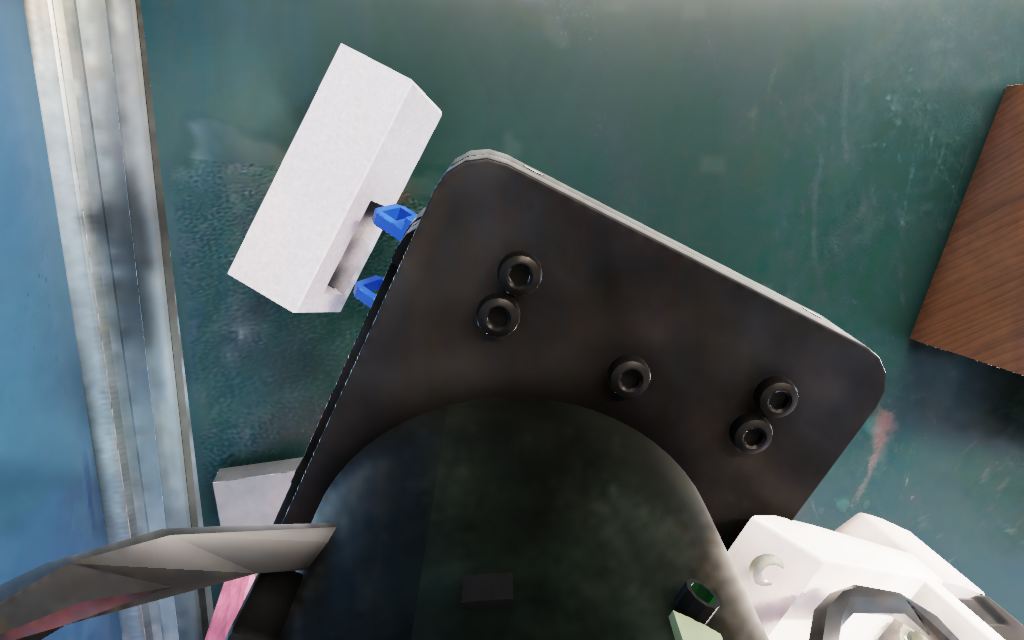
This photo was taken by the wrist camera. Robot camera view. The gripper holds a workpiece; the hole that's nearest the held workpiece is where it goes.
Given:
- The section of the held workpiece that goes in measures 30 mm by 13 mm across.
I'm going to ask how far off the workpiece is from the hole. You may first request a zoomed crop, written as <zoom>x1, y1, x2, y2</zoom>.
<zoom>270, 110, 460, 300</zoom>
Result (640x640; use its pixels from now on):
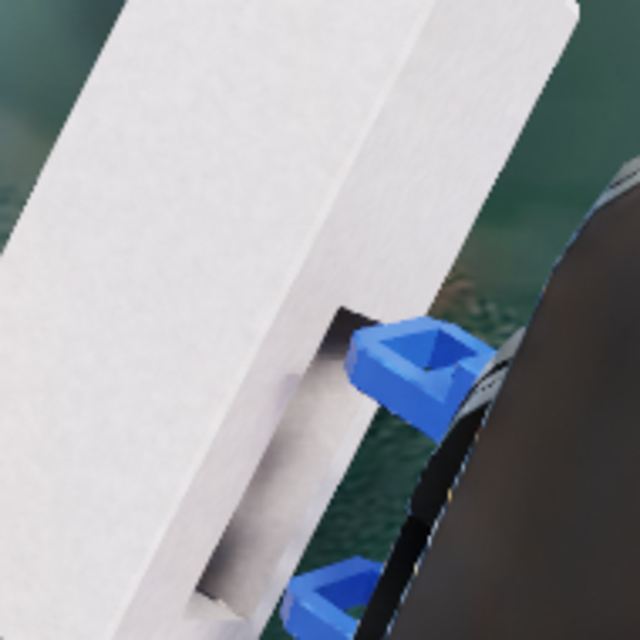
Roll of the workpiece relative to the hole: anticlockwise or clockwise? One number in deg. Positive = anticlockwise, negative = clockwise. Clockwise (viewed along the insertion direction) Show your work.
Across its leading end, its midline runs from [313, 600] to [388, 321]
Matched to the hole, that would run from [269, 605] to [430, 324]
So it's rolled about 24° anticlockwise
Answer: +24
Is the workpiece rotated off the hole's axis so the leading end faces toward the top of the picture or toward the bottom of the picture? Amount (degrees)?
Up, 4°
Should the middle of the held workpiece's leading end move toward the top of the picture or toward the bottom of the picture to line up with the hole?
Down
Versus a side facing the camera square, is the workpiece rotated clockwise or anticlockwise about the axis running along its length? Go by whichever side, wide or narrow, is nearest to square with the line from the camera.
Anticlockwise
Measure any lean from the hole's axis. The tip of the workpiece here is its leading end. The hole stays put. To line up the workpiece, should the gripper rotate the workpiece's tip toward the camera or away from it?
Rotate the tip 11° toward the camera.
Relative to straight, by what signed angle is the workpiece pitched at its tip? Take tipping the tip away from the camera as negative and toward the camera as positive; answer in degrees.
-11°
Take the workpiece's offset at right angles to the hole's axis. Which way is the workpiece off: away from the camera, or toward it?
toward
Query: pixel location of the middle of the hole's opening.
[292, 470]
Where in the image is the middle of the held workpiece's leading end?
[349, 466]
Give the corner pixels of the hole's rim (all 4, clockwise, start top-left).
[339, 305], [399, 330], [249, 621], [179, 618]
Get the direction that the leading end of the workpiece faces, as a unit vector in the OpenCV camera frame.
[-0.79, -0.52, 0.32]
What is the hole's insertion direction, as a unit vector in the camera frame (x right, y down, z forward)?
[-0.86, -0.49, 0.14]
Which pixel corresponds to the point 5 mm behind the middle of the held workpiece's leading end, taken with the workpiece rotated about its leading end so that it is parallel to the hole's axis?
[394, 491]
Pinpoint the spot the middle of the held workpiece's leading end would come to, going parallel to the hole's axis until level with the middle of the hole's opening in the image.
[284, 429]
